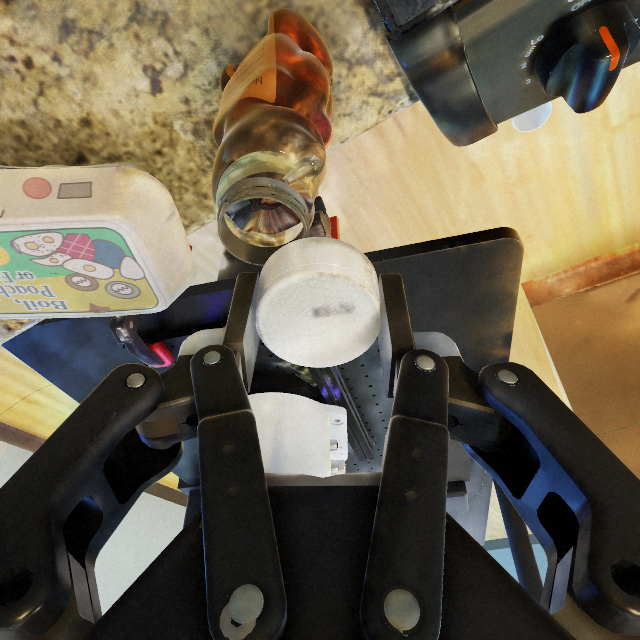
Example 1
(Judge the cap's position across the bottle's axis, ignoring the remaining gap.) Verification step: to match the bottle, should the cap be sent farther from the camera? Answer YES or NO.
NO

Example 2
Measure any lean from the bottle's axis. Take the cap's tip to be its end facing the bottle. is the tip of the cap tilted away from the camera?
yes

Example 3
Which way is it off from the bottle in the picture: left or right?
Right
